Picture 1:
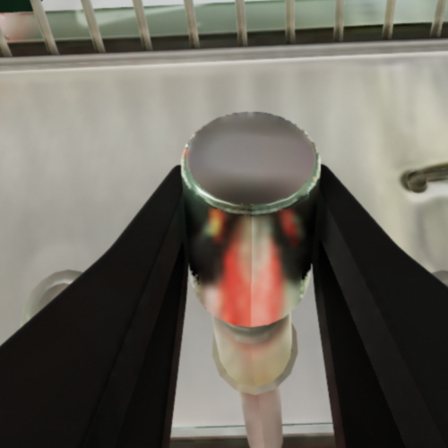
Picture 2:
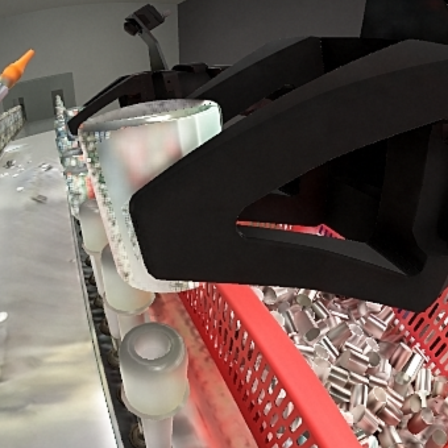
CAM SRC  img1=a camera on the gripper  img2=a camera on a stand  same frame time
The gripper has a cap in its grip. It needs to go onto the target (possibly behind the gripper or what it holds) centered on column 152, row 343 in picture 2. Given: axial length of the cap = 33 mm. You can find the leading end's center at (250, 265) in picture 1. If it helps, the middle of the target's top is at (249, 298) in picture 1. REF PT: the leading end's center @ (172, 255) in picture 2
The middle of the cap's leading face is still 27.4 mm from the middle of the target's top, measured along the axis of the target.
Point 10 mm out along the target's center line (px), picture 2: (151, 318)
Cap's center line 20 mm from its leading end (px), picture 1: (250, 200)
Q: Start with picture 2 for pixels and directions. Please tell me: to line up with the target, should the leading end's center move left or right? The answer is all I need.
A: Left
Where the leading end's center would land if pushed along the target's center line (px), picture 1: (255, 323)
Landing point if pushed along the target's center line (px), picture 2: (170, 334)
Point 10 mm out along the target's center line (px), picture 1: (247, 278)
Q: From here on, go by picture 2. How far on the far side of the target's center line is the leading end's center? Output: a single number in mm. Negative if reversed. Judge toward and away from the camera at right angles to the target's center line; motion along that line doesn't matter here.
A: 3.2
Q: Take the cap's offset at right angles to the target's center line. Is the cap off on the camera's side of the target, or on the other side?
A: the other side
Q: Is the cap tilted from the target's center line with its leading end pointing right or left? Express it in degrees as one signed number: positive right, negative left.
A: 8
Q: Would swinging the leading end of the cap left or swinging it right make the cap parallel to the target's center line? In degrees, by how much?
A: 8° left
